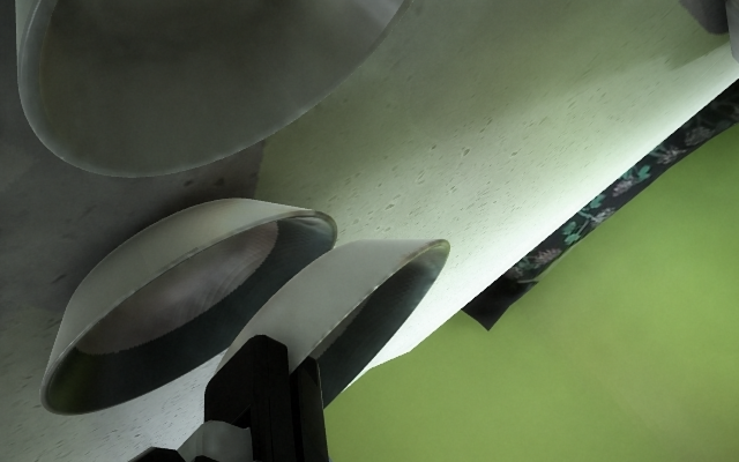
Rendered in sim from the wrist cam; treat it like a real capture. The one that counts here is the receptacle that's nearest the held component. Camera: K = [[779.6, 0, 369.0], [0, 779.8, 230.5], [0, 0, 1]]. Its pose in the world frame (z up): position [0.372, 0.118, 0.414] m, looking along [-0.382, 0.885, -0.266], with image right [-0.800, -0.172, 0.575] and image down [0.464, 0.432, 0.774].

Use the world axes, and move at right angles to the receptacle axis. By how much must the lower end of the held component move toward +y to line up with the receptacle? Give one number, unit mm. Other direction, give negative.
6
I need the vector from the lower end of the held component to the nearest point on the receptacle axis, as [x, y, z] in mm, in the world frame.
[17.8, 6.2, 0.0]
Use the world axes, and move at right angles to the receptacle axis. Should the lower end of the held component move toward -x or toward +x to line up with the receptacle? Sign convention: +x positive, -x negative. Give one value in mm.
18
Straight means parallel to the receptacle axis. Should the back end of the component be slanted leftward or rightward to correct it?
It should be slanted leftward.
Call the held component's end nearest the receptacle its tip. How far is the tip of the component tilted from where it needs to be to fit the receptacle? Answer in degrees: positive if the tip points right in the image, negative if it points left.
-11°
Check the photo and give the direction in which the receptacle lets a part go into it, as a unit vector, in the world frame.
[0.00, 0.00, -1.00]
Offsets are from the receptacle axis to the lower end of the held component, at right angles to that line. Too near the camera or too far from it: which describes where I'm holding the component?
Too near the camera.
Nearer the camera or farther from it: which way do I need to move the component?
Farther from it.
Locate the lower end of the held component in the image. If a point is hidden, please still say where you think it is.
(286, 315)
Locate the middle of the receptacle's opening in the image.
(202, 316)
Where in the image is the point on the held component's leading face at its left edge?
(207, 392)
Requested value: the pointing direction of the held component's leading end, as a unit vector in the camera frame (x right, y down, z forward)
[-0.72, -0.65, 0.23]
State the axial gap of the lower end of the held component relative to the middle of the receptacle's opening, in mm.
14
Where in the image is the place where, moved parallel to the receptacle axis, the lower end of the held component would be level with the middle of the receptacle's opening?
(259, 276)
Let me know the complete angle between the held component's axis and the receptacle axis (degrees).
11
